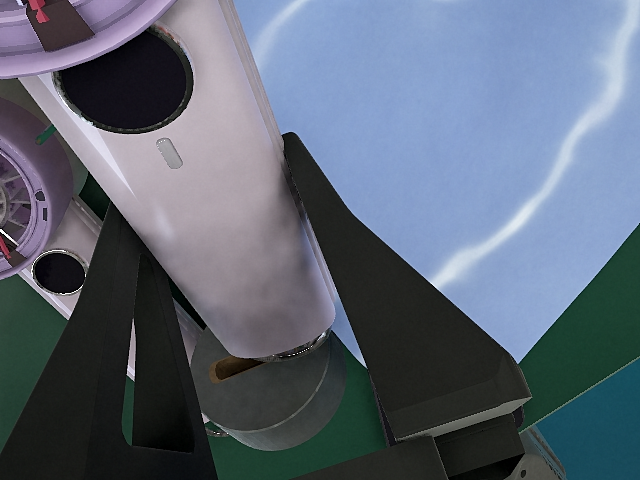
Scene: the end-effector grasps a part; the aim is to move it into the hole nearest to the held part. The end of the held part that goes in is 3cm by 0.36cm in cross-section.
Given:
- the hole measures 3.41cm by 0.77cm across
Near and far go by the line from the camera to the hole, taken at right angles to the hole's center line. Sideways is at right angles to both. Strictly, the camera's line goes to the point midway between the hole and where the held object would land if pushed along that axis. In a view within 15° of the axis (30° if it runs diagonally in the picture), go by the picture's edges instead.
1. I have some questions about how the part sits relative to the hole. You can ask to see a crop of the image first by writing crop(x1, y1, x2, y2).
crop(40, 100, 420, 480)
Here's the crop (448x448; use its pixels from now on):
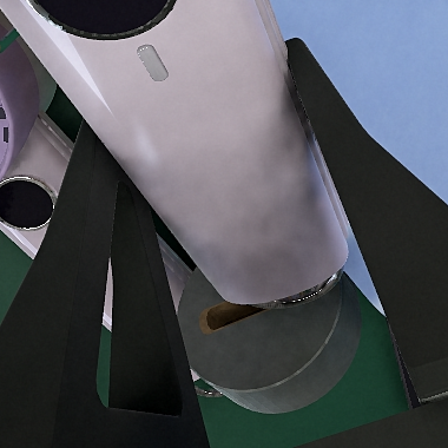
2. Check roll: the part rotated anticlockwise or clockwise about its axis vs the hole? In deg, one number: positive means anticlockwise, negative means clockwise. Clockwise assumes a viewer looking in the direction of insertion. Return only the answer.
-1
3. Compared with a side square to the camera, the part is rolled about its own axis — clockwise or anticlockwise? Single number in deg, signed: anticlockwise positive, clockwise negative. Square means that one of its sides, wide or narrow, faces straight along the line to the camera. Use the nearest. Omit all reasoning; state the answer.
-14
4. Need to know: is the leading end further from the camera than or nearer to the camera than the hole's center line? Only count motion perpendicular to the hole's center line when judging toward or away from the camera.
nearer
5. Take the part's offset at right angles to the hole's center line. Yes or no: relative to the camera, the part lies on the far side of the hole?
No
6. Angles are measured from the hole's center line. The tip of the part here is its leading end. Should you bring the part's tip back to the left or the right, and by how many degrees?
The right, 5°
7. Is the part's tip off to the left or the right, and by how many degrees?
The left, 5°
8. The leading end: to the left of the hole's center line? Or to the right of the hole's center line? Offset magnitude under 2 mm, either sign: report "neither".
right
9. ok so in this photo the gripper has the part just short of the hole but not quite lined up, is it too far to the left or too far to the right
too far to the right
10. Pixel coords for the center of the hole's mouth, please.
[256, 301]
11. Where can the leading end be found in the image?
[303, 300]
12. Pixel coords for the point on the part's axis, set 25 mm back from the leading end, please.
[279, 259]
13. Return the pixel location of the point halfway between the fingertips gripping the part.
[200, 89]
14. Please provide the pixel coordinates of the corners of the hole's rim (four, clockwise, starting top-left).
[205, 310], [303, 271], [308, 292], [208, 332]
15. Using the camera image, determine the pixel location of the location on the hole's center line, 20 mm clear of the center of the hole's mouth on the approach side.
[230, 274]
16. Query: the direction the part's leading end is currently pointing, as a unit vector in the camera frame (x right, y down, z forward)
[0.21, 0.59, 0.78]
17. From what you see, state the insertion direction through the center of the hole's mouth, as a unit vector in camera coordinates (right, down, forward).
[0.29, 0.55, 0.78]
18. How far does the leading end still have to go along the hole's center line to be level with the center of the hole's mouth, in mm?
9 mm
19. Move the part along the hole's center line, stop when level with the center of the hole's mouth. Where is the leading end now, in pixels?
[313, 312]
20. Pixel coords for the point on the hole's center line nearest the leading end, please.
[244, 289]
